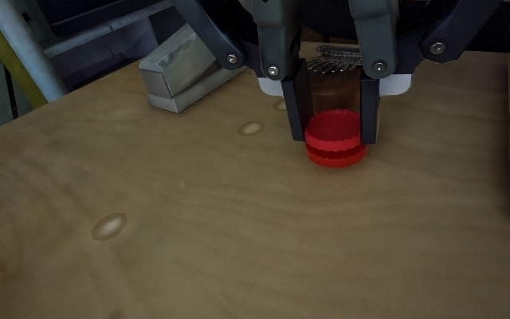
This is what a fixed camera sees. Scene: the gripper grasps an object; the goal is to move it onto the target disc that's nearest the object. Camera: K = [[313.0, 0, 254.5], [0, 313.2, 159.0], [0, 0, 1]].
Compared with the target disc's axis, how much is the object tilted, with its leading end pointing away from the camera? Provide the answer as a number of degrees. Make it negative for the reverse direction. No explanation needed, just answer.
-1.4
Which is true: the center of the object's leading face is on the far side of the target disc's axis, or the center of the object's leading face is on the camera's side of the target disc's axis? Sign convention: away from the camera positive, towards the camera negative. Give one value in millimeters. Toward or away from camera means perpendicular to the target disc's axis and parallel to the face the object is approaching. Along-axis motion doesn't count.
-0.3
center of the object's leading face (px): (335, 134)
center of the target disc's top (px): (335, 140)
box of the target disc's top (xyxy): [305, 123, 367, 159]
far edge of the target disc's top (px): (334, 124)
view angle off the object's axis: 57.1°
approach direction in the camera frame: [0.19, 0.78, 0.60]
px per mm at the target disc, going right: 2.0
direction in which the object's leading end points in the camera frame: [0.19, 0.79, 0.58]
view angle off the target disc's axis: 54.6°
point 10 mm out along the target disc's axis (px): (334, 124)
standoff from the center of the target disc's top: 4.2 mm
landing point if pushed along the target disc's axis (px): (335, 140)
